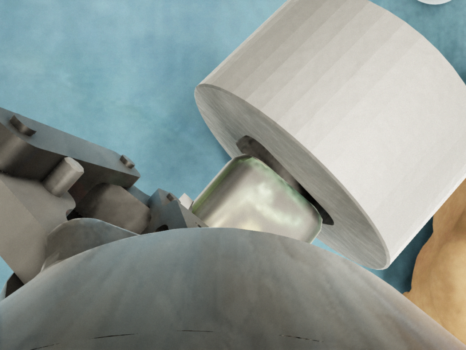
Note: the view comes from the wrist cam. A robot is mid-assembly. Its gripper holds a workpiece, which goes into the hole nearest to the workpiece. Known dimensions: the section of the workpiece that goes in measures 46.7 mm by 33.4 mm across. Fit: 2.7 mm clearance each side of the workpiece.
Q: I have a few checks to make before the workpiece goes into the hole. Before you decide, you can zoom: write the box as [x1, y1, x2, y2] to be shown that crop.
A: [210, 80, 430, 300]
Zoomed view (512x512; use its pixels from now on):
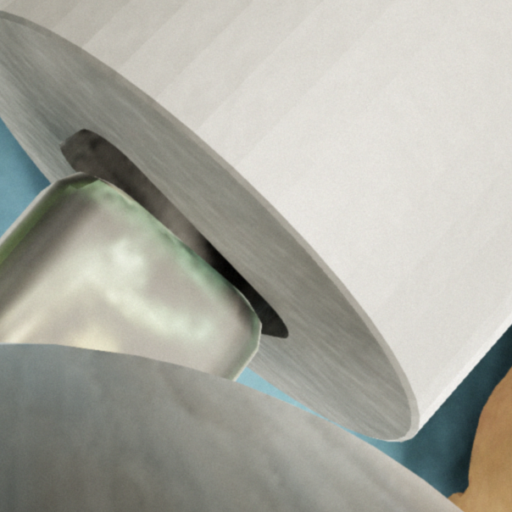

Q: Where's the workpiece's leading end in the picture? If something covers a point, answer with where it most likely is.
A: (160, 247)

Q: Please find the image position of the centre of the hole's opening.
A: (168, 236)

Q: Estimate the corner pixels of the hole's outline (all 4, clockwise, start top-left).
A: (52, 147), (93, 121), (306, 343), (226, 326)

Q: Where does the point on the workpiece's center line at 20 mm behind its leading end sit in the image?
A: (91, 333)

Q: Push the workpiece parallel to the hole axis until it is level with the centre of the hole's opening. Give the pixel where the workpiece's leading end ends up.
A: (172, 234)

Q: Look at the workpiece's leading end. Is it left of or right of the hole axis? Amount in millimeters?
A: 0 mm

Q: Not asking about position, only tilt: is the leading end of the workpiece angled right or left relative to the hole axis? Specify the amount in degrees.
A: Left, 5°

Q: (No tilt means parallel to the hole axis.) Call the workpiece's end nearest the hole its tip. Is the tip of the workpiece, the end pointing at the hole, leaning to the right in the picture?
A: No

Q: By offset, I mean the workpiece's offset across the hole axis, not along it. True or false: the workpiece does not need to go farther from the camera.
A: False

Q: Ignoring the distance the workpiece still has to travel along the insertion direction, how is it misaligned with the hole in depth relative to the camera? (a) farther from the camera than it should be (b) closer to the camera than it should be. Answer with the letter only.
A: b

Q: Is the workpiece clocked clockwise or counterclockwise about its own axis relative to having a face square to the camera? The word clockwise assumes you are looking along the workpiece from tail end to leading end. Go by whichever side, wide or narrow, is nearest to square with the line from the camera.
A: Clockwise

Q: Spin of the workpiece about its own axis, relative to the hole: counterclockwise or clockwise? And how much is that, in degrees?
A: Counterclockwise, 2°

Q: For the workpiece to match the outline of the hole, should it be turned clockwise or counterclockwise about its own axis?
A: Clockwise
